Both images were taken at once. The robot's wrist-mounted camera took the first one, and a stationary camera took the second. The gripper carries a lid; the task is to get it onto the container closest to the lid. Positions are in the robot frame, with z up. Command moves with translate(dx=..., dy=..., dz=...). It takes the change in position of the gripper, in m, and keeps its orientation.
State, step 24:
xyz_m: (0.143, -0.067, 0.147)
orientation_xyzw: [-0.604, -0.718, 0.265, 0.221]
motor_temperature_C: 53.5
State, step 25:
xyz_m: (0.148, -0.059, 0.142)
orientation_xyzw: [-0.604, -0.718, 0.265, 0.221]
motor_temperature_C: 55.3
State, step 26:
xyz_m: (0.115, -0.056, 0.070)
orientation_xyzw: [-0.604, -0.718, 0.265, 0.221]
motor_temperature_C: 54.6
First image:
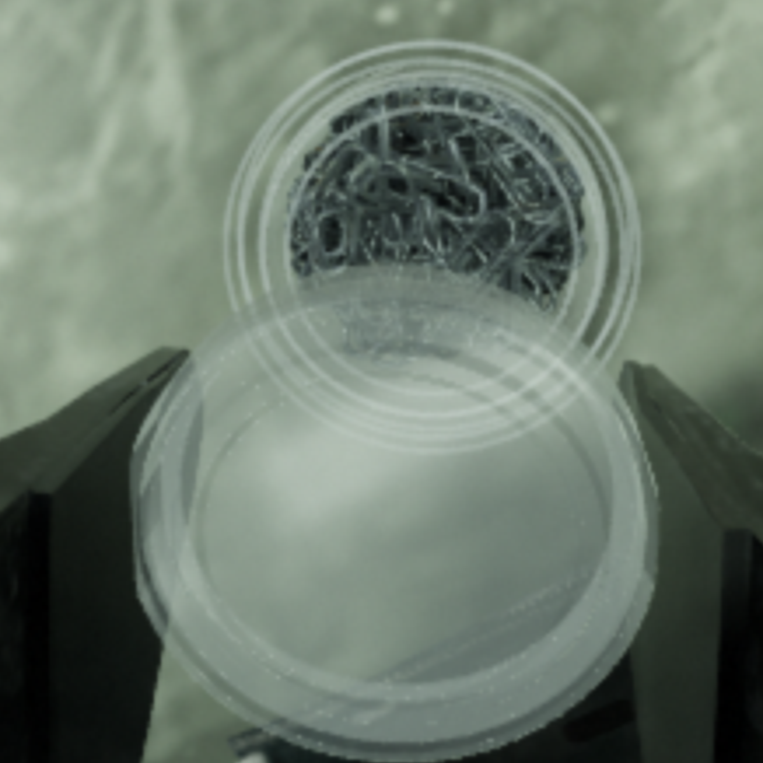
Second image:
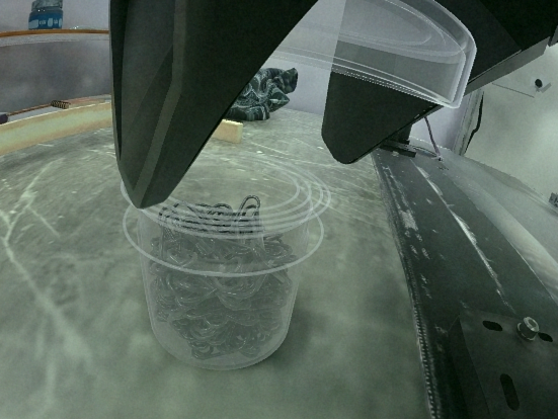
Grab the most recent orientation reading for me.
[-0.604, -0.718, 0.265, 0.221]
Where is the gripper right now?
(0.115, -0.056, 0.070)
